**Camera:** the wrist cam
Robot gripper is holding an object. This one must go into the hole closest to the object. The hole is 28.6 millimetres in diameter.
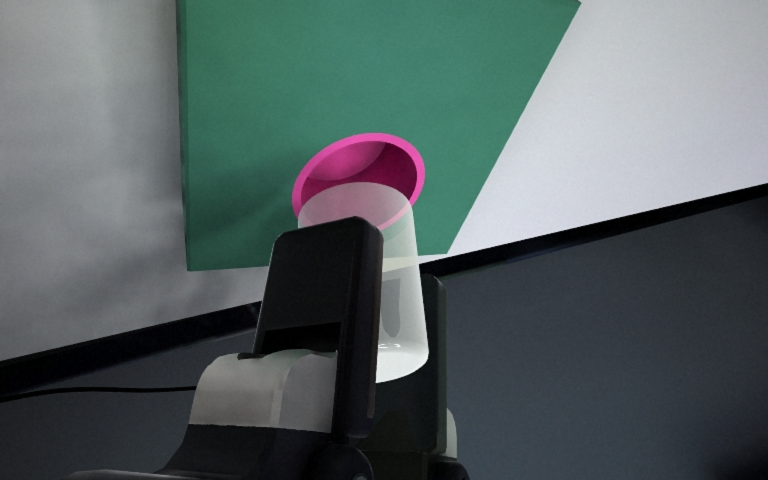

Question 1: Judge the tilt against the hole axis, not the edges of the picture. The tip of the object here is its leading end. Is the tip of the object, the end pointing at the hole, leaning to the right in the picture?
Yes
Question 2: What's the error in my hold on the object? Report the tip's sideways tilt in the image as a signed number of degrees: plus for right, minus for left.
12°
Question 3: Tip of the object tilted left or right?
Right
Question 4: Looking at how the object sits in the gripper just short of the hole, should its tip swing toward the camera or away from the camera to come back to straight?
Its tip should swing 5° away from the camera.
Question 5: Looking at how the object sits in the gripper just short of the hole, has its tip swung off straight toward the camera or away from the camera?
Its tip has swung 5° toward the camera.
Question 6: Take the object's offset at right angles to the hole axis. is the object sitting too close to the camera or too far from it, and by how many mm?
too far from the camera, 2.5 mm
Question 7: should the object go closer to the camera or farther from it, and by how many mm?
closer to the camera, 2.5 mm
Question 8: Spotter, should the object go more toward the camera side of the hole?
Yes
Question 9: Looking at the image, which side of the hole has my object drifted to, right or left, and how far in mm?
Left, 3.6 mm
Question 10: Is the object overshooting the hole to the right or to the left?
left
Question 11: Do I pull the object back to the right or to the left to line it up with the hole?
right
